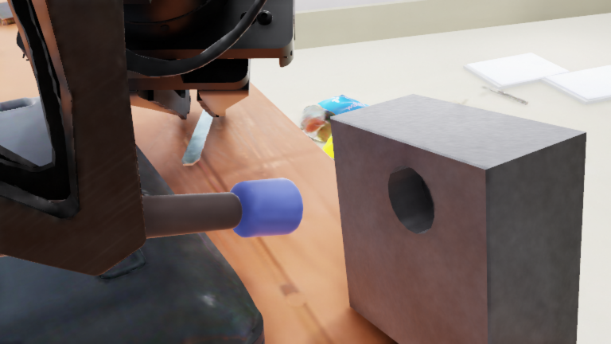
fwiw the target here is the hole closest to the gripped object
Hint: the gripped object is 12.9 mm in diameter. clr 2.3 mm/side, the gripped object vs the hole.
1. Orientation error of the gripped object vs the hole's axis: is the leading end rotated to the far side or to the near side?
far side
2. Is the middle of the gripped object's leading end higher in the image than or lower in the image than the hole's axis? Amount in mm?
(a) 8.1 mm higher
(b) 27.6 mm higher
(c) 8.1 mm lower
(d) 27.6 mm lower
a
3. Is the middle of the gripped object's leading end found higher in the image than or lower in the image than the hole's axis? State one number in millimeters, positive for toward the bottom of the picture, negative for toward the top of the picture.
-8.1
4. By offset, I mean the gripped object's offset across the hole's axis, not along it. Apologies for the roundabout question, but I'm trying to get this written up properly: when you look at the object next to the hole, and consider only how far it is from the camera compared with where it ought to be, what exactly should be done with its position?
Move it closer to the camera
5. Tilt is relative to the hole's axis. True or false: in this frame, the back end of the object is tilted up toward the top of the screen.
True
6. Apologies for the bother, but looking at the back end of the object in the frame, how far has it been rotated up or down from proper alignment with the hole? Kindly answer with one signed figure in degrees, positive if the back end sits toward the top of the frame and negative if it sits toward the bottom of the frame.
+12°
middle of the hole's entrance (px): (410, 199)
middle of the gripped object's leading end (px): (292, 205)
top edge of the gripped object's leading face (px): (287, 179)
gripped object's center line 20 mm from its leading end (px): (214, 211)
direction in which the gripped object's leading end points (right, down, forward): [0.82, -0.03, 0.57]
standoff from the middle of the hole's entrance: 28.9 mm
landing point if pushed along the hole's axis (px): (391, 171)
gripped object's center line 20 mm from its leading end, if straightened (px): (212, 233)
